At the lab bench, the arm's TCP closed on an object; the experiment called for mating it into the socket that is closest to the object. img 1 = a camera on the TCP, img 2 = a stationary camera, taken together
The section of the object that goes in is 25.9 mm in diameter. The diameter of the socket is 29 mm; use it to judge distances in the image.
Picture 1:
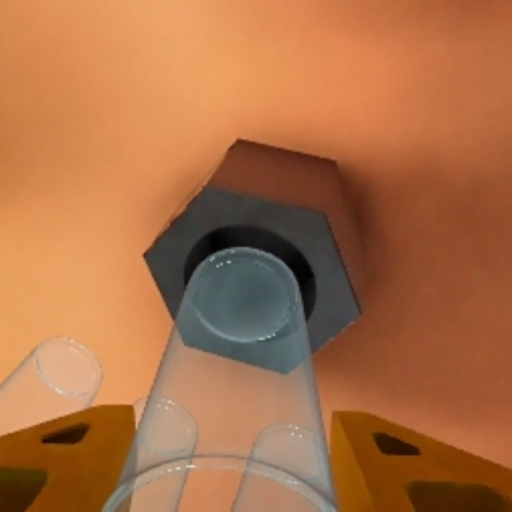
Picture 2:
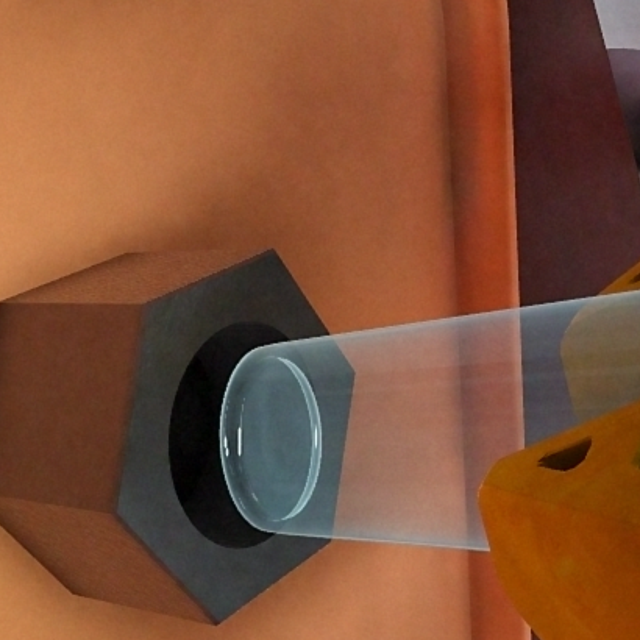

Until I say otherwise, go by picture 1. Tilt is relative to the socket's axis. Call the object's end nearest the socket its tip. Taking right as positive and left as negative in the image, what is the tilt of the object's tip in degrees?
-10°

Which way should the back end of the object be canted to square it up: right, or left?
It should be canted left.

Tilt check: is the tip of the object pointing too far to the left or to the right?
left

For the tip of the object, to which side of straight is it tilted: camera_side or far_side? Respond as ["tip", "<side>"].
["tip", "far_side"]
